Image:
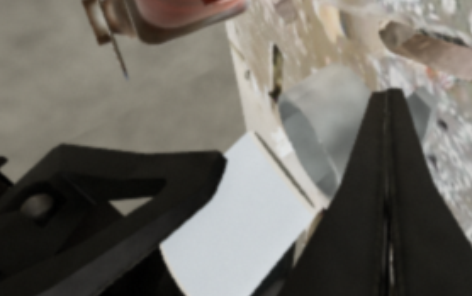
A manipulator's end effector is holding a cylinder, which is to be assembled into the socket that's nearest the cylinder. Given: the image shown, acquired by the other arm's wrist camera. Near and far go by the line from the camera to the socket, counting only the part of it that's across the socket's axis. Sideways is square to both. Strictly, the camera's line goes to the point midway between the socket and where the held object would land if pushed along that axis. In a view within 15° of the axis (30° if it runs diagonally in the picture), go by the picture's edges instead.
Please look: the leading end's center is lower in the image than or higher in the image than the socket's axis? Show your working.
Leading end at (284, 168), socket at (305, 147)
Gap along the axis ≈ 8.1 mm
Pushed straight in, it lands at (304, 152)
Its miss has a component of 3.1 px toward the bottom of the picture
Scale that way ≈ 3.05 px/mm
Offset = 3.1 / 3.05 = 1.0 mm
=> lower
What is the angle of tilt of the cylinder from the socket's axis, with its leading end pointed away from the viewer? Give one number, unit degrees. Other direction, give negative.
-11
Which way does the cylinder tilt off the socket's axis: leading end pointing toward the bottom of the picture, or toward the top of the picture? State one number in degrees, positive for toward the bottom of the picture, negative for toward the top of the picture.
-10
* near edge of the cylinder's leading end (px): (283, 171)
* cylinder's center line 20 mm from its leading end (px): (231, 224)
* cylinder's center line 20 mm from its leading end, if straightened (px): (224, 214)
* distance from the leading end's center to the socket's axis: 4.8 mm
